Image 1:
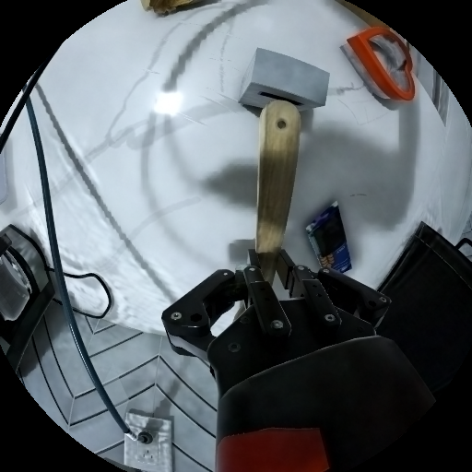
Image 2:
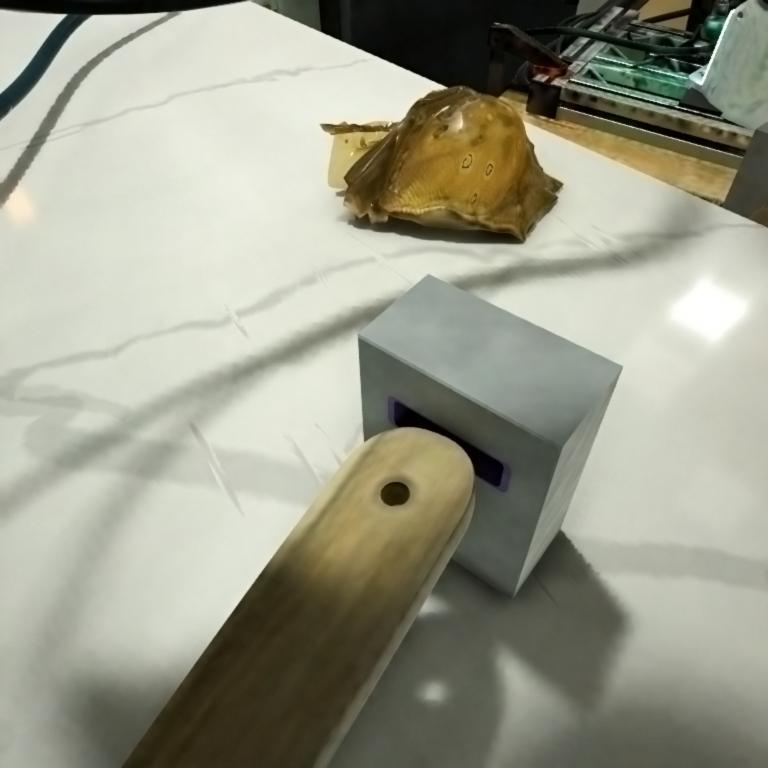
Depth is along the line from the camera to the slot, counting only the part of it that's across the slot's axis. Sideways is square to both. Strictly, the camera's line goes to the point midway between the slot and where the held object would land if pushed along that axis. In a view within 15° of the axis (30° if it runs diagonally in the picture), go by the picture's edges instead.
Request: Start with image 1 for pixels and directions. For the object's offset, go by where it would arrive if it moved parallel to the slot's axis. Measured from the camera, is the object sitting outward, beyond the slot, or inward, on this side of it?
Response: Inward

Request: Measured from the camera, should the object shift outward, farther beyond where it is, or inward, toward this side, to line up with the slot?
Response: Outward

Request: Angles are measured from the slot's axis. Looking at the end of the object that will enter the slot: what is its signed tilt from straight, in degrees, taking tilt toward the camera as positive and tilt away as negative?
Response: 3°

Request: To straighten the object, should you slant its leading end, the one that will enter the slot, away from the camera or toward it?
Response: away

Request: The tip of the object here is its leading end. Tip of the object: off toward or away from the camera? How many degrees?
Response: Toward, 3°

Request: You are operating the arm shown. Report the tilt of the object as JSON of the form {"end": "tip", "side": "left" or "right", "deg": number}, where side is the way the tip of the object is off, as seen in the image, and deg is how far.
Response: {"end": "tip", "side": "left", "deg": 8}

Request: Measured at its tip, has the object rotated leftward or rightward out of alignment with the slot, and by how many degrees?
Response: Leftward, 8°

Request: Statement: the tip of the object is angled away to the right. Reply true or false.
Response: false
